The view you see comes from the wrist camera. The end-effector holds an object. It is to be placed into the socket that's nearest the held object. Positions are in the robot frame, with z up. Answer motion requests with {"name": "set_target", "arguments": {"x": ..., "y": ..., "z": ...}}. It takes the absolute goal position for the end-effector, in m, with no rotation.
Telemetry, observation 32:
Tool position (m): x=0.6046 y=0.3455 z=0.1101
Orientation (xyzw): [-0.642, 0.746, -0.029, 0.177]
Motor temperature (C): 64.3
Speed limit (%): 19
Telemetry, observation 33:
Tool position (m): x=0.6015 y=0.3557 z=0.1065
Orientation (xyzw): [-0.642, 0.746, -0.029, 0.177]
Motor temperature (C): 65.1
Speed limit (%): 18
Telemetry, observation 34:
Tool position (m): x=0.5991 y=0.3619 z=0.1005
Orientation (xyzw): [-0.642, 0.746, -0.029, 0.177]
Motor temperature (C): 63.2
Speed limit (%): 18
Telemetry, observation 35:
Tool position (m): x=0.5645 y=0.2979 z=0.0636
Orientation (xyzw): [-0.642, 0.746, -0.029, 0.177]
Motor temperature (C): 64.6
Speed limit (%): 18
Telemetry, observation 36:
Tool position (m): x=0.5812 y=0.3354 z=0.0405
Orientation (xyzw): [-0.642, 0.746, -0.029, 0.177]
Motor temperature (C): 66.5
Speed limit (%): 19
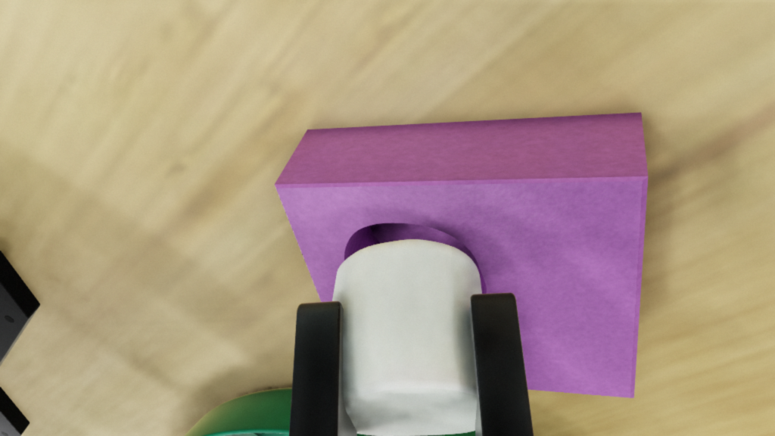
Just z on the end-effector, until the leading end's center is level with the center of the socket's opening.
{"name": "set_target", "arguments": {"x": 0.5812, "y": 0.3354, "z": 0.0341}}
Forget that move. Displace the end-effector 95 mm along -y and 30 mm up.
{"name": "set_target", "arguments": {"x": 0.5812, "y": 0.2404, "z": 0.0705}}
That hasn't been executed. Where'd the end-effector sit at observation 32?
x=0.6046 y=0.3455 z=0.1101
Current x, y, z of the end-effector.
x=0.5812 y=0.3354 z=0.0405
